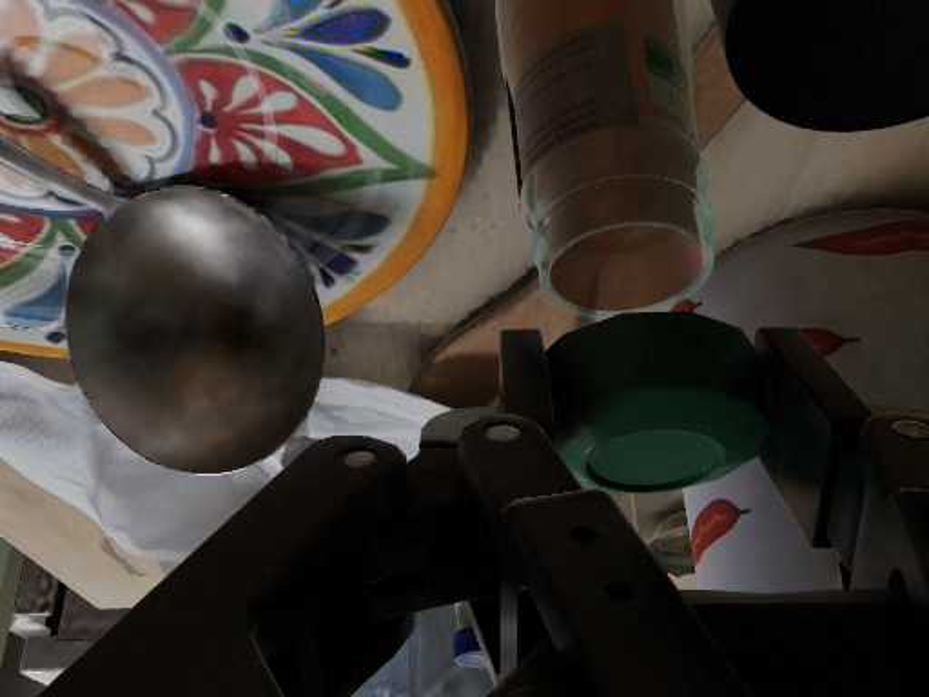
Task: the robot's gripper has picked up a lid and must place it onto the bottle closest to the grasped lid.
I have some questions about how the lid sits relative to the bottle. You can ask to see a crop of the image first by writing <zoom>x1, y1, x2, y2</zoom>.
<zoom>499, 140, 929, 570</zoom>
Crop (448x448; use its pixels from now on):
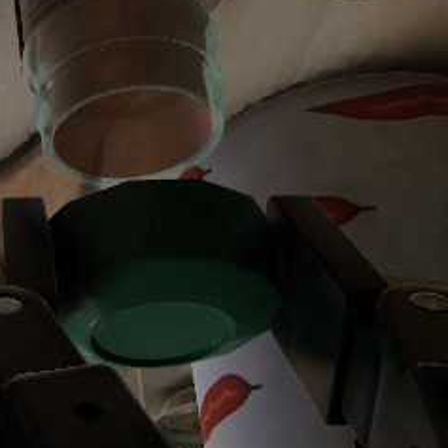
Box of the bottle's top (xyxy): [42, 83, 225, 187]
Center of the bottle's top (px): (133, 139)
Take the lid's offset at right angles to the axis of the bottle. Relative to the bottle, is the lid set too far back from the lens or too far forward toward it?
Too far forward toward the lens, 6 mm.
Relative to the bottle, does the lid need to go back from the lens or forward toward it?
Back from the lens, 6 mm.
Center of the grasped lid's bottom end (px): (148, 245)
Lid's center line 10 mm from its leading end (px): (155, 296)
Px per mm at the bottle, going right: 5.3
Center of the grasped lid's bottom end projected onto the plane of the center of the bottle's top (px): (131, 122)
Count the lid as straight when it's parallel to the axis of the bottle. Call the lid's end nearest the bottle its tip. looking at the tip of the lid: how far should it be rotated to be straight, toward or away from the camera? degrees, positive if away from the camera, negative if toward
-3°
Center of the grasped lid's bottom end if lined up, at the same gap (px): (150, 261)
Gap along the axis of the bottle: 26 mm
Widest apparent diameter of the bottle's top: 185 px
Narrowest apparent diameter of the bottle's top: 102 px
